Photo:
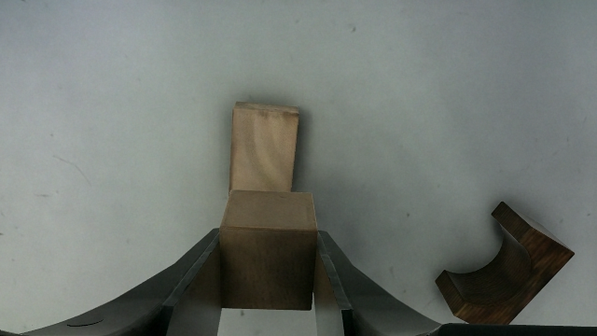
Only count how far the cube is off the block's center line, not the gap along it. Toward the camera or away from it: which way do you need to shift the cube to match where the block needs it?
Away
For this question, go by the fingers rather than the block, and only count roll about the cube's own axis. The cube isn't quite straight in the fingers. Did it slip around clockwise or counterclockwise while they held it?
It slipped around clockwise, 2.4 degrees.
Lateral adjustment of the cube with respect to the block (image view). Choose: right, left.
Left
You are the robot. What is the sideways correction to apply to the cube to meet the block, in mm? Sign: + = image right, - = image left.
-5.5 mm
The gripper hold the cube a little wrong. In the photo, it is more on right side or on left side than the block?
Right side
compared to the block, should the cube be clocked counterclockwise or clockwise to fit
clockwise
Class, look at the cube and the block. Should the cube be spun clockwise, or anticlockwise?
clockwise
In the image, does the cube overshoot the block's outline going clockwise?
No.
